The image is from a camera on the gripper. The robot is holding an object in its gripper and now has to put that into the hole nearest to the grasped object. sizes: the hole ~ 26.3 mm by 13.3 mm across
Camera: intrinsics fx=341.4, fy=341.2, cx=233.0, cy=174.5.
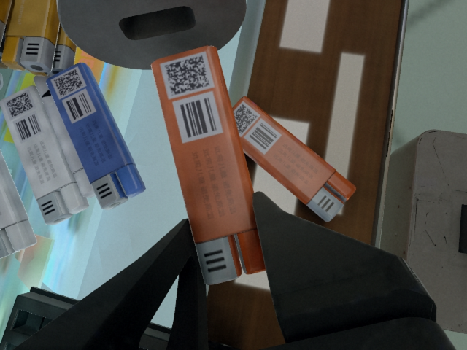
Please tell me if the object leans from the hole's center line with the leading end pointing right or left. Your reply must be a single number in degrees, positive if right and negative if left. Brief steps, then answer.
Leading end at (184, 58)
50 mm back along its center line: (217, 188)
If it were straight, that would be at (207, 188)
The difference has a component of 10.2 px right
At about 2.82 px/mm, that's 10.2 / 2.82 = 3.6 mm
Its back end leans asin(3.6 / 50) = 4° that way, so its leading end points left
Answer: -4
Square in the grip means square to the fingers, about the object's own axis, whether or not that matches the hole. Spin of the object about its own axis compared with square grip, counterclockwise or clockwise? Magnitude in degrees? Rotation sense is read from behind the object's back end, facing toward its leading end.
clockwise, 4°
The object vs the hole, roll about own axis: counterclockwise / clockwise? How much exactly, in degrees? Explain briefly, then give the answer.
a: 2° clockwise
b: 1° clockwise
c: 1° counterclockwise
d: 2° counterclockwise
Across its leading end, its midline runs from (152, 67) to (217, 49)
Matched to the hole, that would run from (152, 67) to (217, 50)
So it's rolled about 2° counterclockwise
Answer: d
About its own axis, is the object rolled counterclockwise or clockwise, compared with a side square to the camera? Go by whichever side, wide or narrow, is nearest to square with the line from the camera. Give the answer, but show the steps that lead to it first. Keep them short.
Across its leading end, its midline runs from (152, 67) to (217, 49)
Square to the camera, that would run from (151, 66) to (217, 51)
So it's rolled about 6° counterclockwise
Answer: counterclockwise
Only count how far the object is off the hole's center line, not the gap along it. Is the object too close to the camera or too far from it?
Too far
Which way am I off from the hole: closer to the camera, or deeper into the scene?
Deeper into the scene.
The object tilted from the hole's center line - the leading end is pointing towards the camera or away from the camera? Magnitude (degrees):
towards, 6°
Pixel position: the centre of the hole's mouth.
(158, 24)
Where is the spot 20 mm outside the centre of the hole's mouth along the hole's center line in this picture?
(166, 75)
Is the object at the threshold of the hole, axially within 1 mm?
no
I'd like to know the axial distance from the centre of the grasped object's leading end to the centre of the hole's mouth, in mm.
10.2 mm
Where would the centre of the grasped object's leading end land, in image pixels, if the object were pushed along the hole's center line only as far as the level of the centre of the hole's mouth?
(180, 34)
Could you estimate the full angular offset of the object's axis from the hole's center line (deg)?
8°
